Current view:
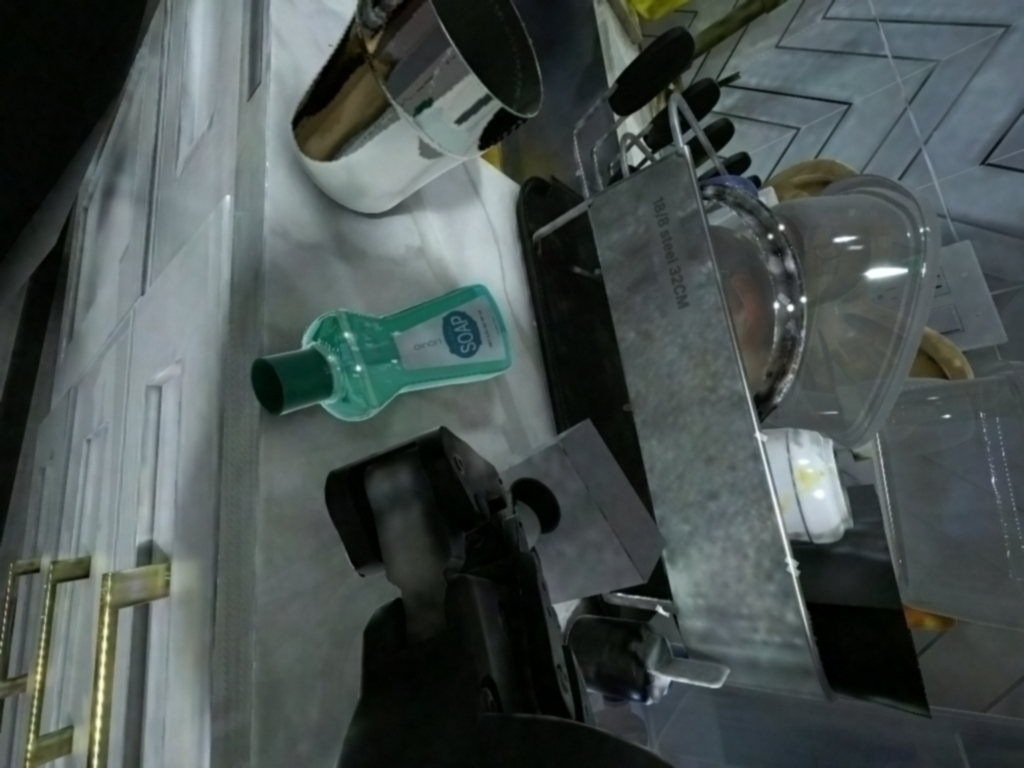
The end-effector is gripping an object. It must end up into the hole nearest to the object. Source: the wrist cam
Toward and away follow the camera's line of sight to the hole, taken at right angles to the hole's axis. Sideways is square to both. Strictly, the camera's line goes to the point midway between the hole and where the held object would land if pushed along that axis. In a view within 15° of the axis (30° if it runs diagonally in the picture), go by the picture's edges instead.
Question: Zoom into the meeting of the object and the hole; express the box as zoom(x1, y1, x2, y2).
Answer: zoom(480, 490, 600, 610)
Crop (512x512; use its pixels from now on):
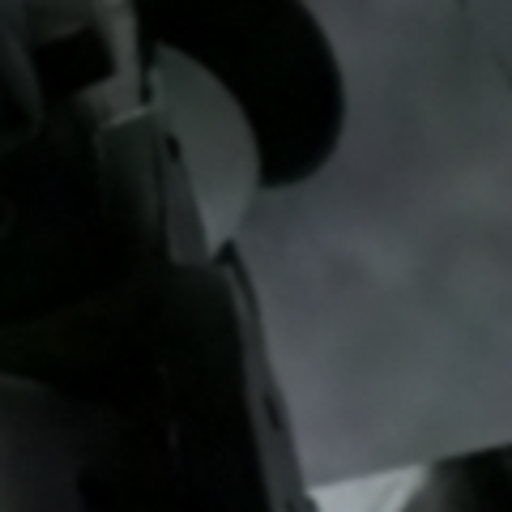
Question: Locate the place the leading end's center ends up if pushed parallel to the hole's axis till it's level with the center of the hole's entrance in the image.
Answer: [176, 120]
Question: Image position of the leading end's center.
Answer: [159, 136]
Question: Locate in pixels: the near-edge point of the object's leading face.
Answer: [220, 79]
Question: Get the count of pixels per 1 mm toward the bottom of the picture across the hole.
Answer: 10.1
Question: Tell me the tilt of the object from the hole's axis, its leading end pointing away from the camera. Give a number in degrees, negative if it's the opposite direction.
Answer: 2
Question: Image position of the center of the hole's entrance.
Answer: [228, 67]
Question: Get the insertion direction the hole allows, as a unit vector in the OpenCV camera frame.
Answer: [0.55, -0.25, 0.80]
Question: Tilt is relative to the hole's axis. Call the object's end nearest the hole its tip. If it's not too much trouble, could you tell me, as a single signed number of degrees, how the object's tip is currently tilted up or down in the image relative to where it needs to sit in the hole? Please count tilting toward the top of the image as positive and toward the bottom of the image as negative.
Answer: +6°
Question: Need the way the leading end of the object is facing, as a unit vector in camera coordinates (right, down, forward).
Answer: [0.46, -0.29, 0.84]
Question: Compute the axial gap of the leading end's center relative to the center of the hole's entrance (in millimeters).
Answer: 3
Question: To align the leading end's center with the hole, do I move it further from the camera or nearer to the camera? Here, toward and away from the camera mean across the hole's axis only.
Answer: nearer
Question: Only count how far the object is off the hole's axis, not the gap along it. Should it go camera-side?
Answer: Yes.
